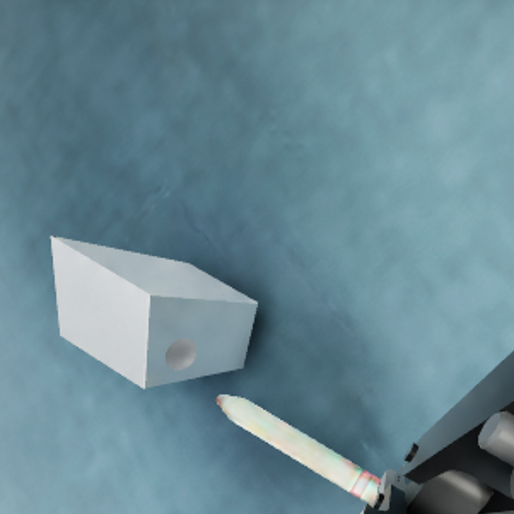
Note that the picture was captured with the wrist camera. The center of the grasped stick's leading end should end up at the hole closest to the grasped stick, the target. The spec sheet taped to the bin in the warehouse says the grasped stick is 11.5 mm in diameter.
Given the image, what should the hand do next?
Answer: Move the grasped stick 7.6 mm up in the image and 8.0 mm closer to the camera. Then slide it straight in.
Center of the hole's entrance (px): x=181, y=354
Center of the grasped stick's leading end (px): x=219, y=397
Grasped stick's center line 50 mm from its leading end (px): x=311, y=453
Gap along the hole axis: 21.1 mm
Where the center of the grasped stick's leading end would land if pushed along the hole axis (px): x=183, y=375
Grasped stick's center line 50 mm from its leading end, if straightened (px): x=310, y=454
